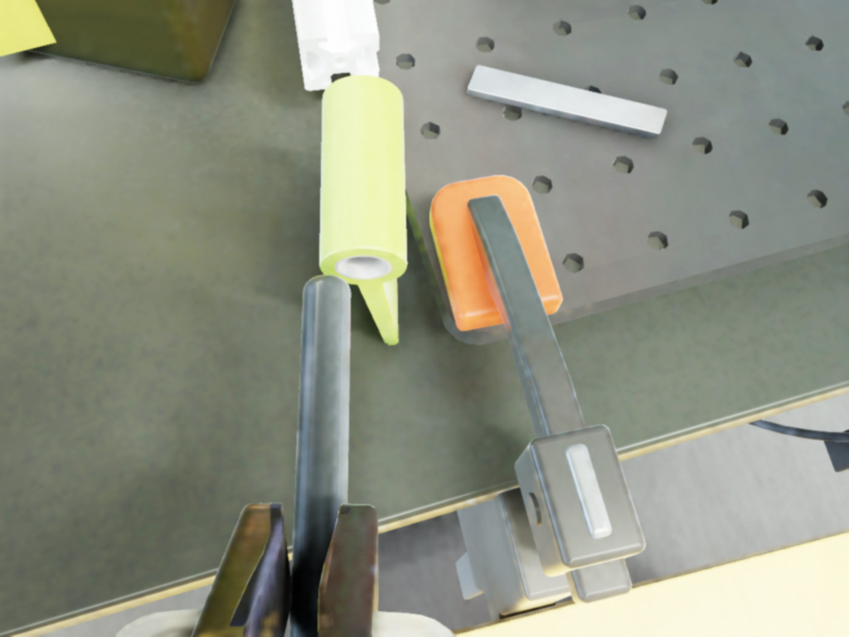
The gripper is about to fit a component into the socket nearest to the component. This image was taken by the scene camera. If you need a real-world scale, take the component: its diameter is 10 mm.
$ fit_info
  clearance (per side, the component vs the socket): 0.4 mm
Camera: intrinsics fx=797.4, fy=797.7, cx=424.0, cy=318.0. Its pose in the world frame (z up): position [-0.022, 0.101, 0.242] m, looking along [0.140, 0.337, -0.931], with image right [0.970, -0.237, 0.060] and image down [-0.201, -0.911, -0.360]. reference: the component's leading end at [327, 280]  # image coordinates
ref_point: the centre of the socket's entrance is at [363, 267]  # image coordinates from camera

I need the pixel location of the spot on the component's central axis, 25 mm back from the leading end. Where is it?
[324, 393]
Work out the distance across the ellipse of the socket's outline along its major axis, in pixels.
51 px
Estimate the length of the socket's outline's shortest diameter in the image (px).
21 px
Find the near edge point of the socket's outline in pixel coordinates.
[364, 256]
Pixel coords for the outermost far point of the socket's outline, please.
[362, 278]
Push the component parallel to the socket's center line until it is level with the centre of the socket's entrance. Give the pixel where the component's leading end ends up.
[327, 268]
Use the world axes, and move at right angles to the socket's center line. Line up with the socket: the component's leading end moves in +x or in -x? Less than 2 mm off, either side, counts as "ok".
+x
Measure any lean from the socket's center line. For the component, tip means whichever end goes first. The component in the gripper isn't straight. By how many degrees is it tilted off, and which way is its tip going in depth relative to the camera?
2°, tip away from the camera
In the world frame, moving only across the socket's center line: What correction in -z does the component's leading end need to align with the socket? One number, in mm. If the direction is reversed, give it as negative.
-0.2
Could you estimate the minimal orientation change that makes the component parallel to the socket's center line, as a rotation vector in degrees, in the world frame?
[2, 0, 1]
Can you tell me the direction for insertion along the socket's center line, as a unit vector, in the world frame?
[0.21, 0.98, 0.00]
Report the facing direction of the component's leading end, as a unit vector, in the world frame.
[0.22, 0.98, -0.03]
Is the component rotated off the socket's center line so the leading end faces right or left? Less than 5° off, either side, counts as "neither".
neither
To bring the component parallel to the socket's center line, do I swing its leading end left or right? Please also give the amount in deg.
Left, 1°
